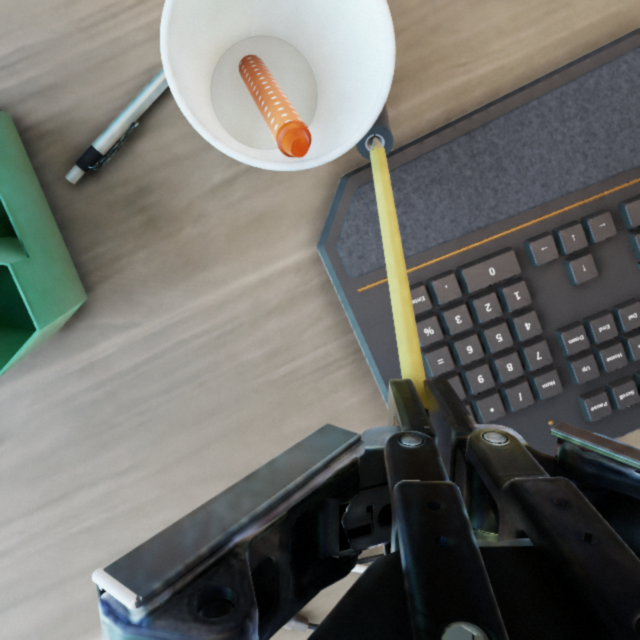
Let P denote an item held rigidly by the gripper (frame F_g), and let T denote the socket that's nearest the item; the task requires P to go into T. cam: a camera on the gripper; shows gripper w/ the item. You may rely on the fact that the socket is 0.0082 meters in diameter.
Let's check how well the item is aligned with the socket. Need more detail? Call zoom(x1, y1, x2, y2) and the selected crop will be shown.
zoom(340, 60, 440, 160)
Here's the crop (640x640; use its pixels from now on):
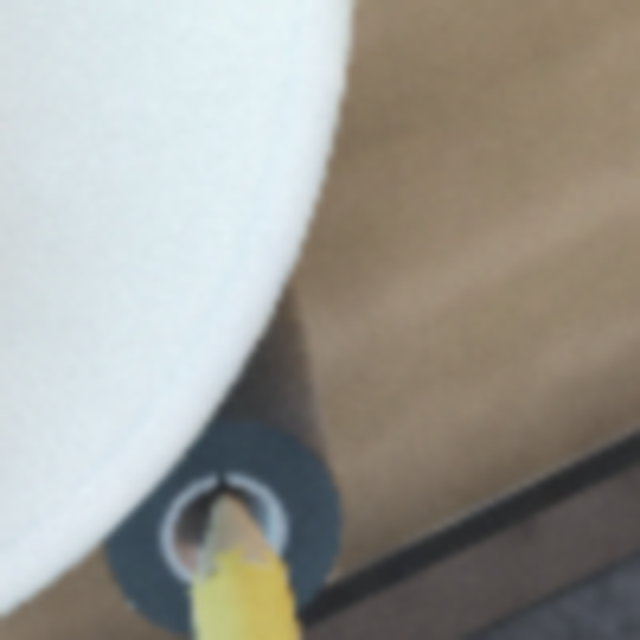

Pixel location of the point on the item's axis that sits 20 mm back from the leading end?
[246, 624]

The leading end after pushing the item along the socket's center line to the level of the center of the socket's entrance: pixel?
[217, 444]

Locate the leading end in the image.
[222, 479]

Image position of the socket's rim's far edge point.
[231, 581]

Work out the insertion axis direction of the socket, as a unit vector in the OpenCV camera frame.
[0.00, -0.71, 0.71]

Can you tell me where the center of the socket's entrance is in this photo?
[224, 534]

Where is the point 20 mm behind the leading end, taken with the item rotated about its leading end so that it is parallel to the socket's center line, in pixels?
[243, 610]

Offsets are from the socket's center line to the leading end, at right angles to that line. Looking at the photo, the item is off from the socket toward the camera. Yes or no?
Yes

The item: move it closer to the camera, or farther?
Farther

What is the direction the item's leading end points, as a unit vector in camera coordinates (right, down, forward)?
[-0.02, -0.75, 0.67]
